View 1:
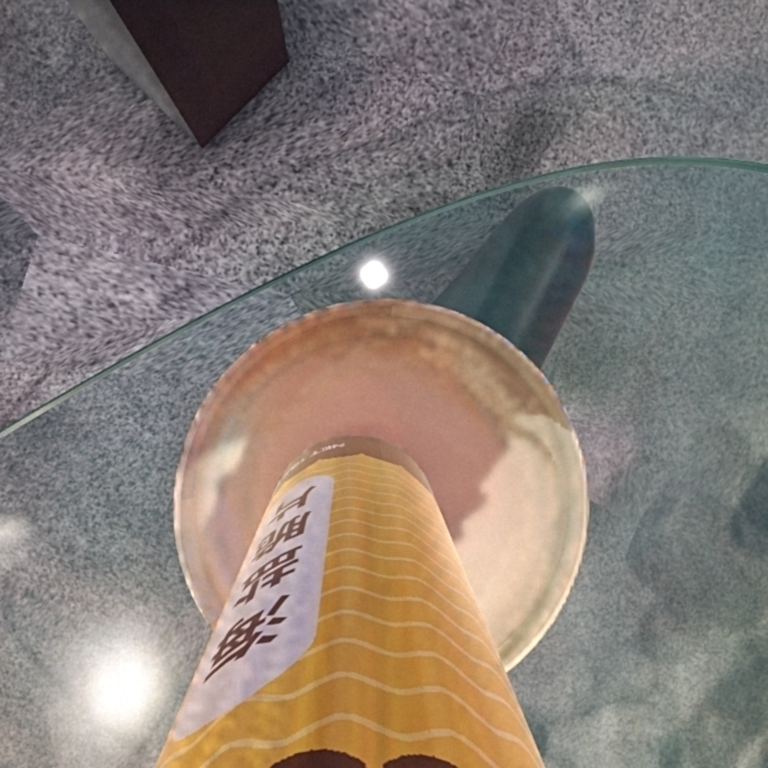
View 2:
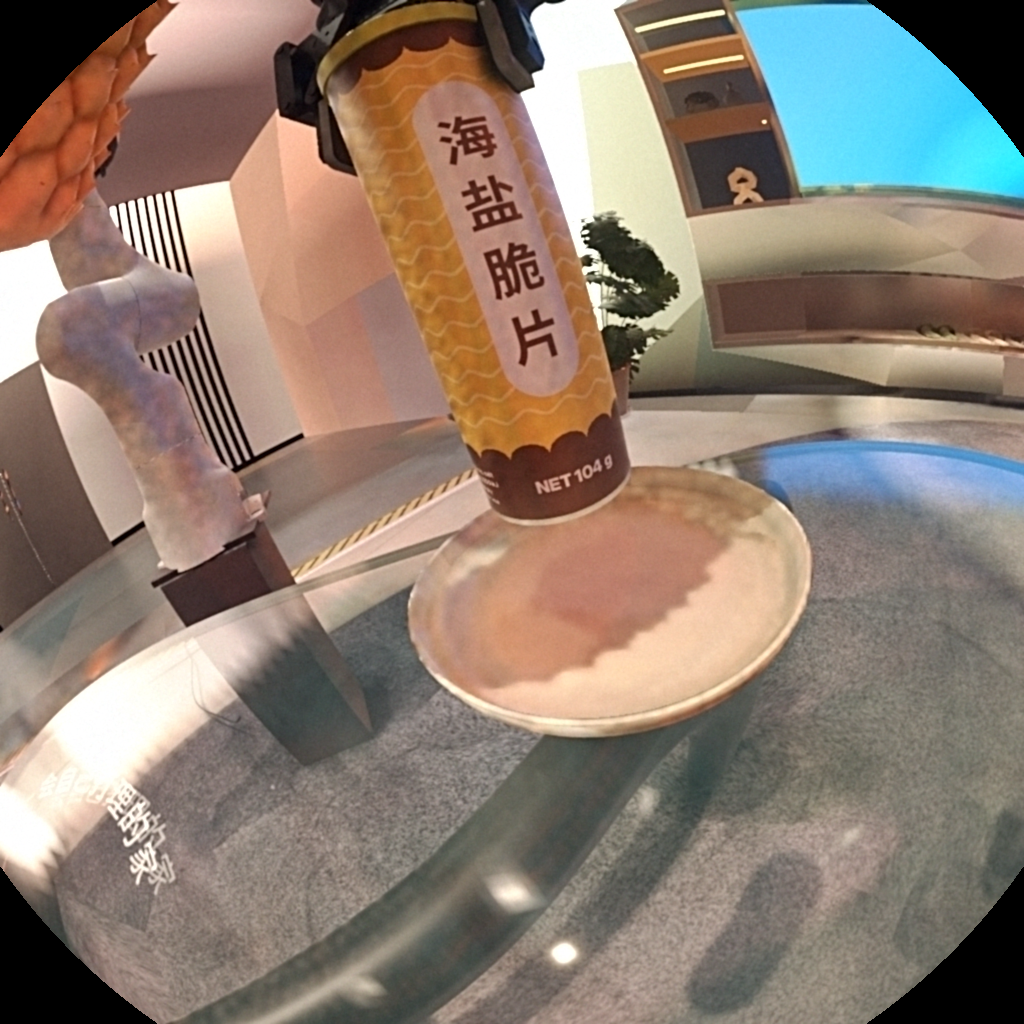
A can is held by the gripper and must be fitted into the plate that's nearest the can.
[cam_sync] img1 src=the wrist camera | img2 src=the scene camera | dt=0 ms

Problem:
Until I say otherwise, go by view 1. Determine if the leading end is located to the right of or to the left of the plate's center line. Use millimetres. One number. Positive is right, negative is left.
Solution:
-15.1

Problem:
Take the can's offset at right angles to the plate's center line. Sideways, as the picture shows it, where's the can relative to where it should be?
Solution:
Too far left

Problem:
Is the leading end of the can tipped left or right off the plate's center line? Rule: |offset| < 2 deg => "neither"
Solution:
neither

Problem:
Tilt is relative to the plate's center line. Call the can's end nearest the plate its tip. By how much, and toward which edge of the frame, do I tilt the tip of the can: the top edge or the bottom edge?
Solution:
8° toward the bottom edge

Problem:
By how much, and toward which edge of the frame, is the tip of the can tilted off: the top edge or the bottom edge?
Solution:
8° toward the top edge

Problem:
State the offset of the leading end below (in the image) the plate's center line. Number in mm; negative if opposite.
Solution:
-3.9

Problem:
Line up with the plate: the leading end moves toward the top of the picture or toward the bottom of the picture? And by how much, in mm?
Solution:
3.9 mm down
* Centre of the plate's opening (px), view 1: (385, 506)
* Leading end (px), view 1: (353, 515)
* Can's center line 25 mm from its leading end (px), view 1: (353, 537)
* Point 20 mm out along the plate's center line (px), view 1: (387, 515)
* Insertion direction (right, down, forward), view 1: [-0.05, 0.01, 1.00]
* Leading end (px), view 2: (558, 479)
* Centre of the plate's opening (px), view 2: (602, 549)
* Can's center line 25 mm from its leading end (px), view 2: (544, 431)
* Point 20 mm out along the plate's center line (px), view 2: (595, 513)
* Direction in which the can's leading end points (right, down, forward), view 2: [0.31, 0.79, 0.53]
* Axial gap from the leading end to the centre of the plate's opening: 36.8 mm
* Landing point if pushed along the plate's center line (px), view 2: (574, 546)
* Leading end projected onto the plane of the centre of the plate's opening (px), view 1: (353, 498)

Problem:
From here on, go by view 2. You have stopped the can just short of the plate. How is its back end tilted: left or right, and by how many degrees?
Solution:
Left, 3°
